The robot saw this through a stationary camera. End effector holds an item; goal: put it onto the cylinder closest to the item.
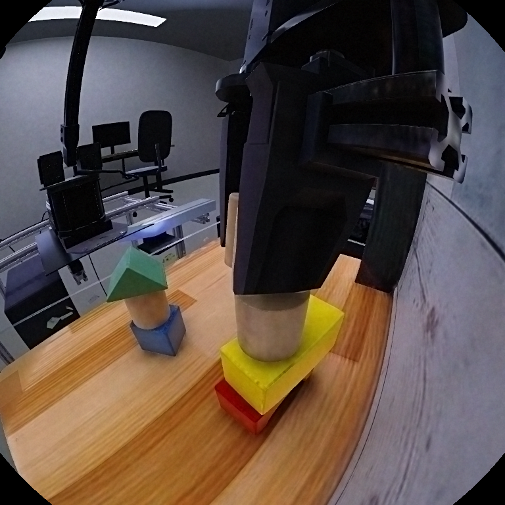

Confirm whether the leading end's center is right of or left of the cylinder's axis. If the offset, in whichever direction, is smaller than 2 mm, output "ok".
Left

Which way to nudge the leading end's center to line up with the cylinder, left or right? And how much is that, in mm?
Right, 2.9 mm

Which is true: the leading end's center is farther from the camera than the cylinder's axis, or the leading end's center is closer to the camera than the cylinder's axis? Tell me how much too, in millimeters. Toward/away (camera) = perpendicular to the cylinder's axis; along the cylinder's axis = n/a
Closer, 1.1 mm

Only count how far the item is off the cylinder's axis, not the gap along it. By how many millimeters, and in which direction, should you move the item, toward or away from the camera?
1.1 mm away from the camera

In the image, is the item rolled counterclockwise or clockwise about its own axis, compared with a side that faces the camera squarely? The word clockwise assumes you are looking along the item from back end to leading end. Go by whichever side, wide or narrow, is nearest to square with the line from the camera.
Counterclockwise

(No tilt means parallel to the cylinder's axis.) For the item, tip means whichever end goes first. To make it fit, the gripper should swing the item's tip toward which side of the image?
Right

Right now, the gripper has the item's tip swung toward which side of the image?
Left

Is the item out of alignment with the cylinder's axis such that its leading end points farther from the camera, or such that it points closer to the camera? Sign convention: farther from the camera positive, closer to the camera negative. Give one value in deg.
-3

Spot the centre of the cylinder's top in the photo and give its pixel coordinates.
(272, 284)

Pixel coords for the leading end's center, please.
(264, 272)

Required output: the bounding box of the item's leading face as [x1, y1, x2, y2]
[222, 255, 314, 297]

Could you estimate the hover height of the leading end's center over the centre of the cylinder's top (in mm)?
5.9 mm

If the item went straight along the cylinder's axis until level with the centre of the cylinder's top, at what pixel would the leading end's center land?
(264, 286)
